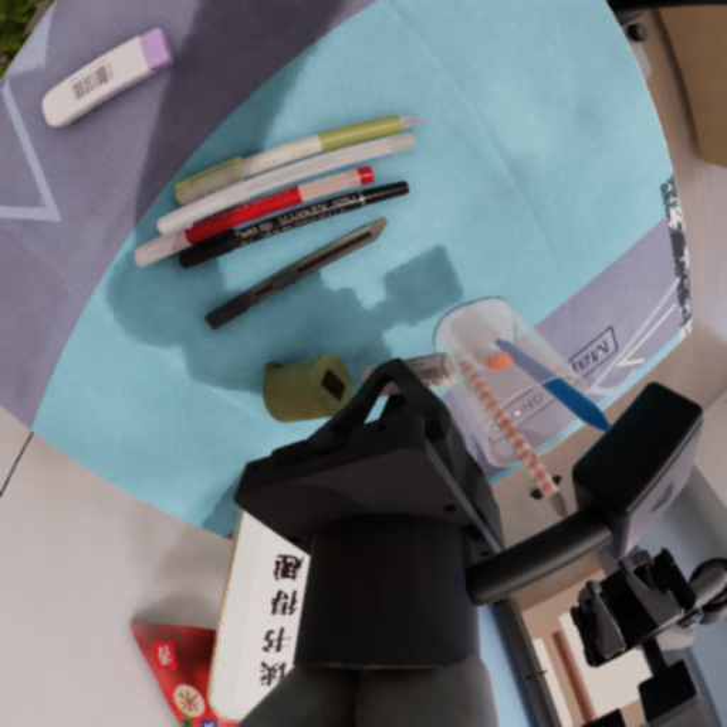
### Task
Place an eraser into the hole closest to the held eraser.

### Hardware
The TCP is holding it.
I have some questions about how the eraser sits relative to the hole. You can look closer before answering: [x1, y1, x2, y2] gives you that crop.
[310, 310, 500, 500]
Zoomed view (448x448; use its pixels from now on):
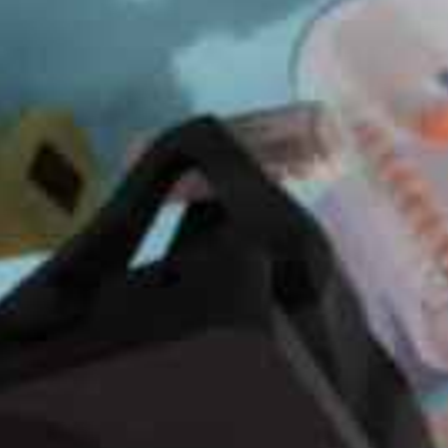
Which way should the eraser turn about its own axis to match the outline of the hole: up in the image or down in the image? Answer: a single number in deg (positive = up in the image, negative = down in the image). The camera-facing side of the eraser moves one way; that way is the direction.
0
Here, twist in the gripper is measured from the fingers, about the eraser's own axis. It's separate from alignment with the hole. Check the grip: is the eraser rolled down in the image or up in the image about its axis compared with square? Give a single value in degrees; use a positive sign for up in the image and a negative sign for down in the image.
-7
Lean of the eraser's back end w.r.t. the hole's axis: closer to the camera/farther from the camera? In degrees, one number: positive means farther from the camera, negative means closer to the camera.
1
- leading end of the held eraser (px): (139, 173)
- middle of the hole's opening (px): (57, 178)
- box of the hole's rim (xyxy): [26, 136, 85, 219]
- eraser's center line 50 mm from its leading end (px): (329, 138)
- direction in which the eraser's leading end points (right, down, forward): [-0.81, 0.17, 0.57]
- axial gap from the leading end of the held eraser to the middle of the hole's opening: 26.8 mm
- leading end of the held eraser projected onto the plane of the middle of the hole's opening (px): (56, 189)
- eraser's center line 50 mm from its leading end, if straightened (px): (327, 134)
